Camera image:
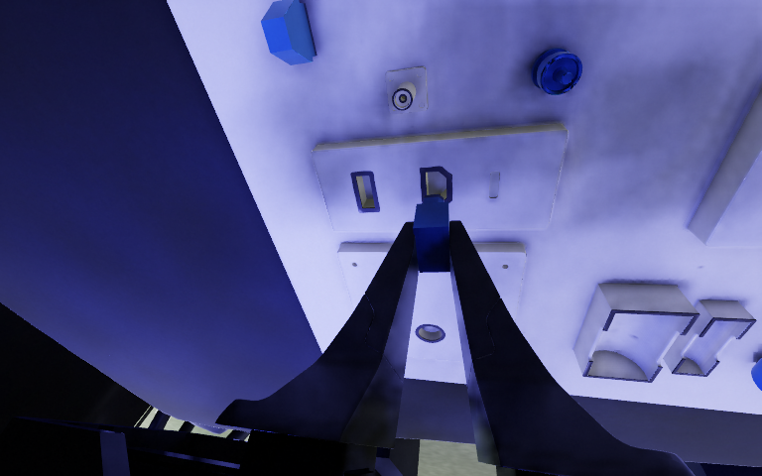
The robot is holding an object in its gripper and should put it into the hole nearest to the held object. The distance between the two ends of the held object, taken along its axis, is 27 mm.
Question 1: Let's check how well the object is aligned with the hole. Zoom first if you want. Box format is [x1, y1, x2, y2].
[360, 120, 520, 280]
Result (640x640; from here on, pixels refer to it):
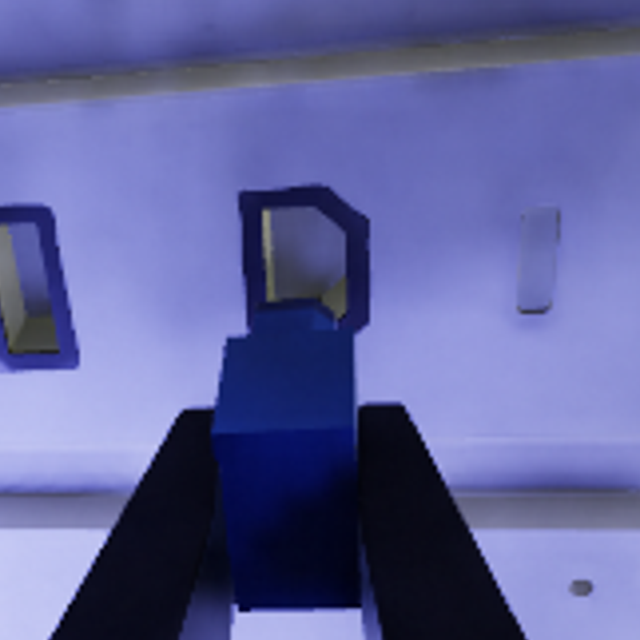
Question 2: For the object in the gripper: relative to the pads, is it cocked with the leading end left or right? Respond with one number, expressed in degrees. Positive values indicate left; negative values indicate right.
0
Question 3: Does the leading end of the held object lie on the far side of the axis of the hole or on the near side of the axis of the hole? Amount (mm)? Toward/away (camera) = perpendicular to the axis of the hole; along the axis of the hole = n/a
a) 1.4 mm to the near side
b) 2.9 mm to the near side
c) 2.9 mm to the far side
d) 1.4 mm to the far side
b
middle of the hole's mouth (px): [305, 276]
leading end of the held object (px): [301, 366]
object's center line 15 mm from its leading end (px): [296, 449]
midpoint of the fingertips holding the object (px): [278, 437]
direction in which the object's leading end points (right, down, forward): [0.17, -0.60, 0.78]
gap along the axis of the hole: 26.3 mm
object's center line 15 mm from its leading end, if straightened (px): [294, 447]
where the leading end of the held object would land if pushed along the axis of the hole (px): [310, 255]
